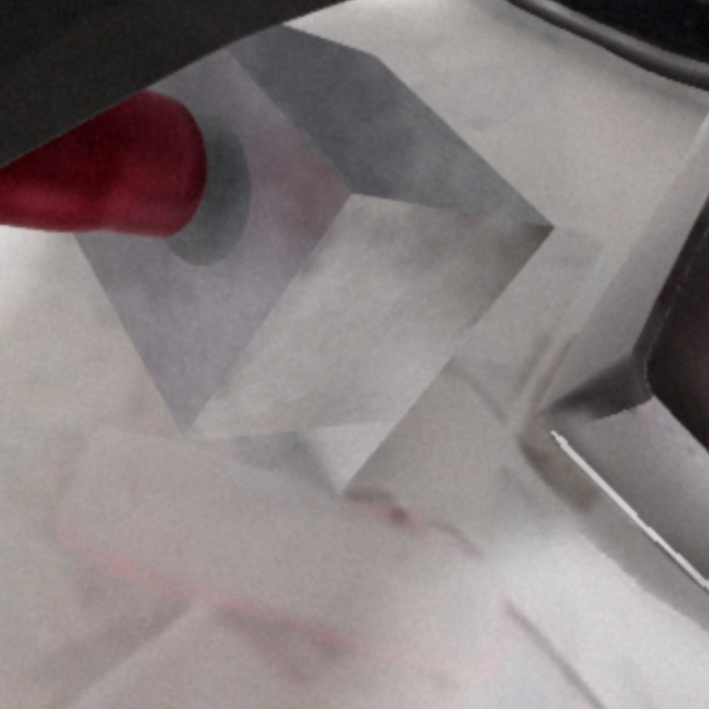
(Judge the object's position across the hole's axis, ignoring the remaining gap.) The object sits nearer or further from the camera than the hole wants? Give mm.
Nearer, 1.6 mm.

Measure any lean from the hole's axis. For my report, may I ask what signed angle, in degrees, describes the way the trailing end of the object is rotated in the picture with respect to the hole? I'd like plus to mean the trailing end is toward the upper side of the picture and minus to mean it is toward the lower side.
+2°

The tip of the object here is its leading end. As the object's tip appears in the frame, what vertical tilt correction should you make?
Tip tilted up

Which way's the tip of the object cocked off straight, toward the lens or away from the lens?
Away

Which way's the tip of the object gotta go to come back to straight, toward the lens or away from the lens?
Toward

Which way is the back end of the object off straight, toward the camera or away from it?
Toward the camera, by 4°.

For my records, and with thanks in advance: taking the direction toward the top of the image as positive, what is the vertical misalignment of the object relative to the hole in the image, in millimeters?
+1.3 mm

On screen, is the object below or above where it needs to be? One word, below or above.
above

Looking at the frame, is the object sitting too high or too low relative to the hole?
Too high
